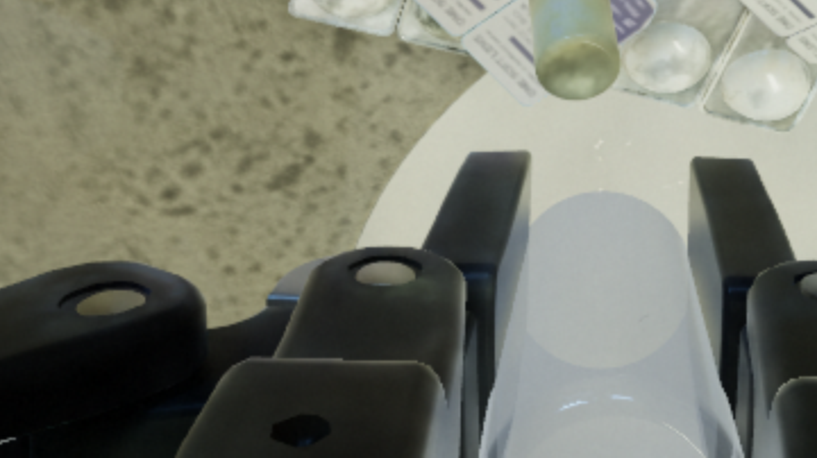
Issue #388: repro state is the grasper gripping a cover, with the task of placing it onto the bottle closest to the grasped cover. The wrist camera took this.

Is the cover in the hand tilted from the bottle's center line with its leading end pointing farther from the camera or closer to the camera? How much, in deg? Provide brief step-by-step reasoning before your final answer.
If it were straight, the cover would be seen about 49° from end-on
It's seen about 17° from end-on
Its tail end leans 49 - 17 = 32° closer to the camera, so its leading end points farther from the camera
So: farther, 32°
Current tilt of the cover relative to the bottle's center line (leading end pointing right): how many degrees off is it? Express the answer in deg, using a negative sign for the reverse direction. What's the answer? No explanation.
1
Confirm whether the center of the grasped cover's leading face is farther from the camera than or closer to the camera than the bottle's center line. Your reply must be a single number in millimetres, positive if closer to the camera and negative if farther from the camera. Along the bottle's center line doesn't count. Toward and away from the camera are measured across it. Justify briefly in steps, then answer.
Leading end at (601, 279), bottle at (579, 71)
Gap along the axis ≈ 32.6 mm
Pushed straight on, it lands at (579, 99)
Its miss has a component of 27.9 px farther from the camera
Scale that way ≈ 5.53 px/mm
Offset = 27.9 / 5.53 = 5.0 mm
So: -5.0
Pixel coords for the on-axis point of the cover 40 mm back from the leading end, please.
(607, 428)
